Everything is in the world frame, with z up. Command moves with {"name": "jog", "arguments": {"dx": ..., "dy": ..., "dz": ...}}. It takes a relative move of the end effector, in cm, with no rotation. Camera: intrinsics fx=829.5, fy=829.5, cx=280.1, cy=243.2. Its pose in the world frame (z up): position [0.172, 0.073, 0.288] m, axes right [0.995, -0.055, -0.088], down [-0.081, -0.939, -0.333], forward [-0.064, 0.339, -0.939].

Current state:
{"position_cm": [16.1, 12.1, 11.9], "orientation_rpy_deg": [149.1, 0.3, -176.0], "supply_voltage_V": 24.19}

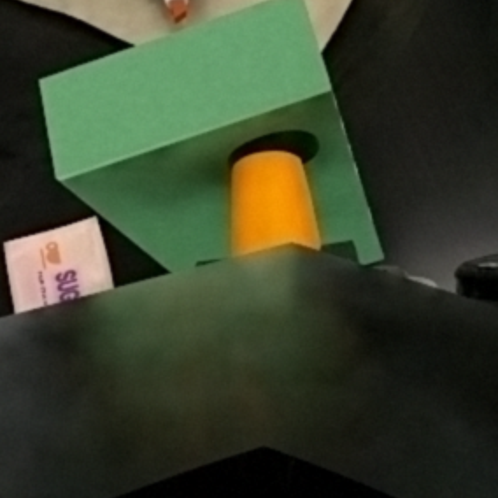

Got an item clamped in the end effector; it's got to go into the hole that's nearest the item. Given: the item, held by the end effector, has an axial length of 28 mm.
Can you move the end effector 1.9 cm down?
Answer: {"name": "jog", "arguments": {"dx": 0.0, "dy": 0.0, "dz": -1.9}}

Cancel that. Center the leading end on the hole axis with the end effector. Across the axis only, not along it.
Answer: {"name": "jog", "arguments": {"dx": 0.2, "dy": 0.0, "dz": -0.4}}

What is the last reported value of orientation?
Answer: [149.1, 0.3, -176.0]
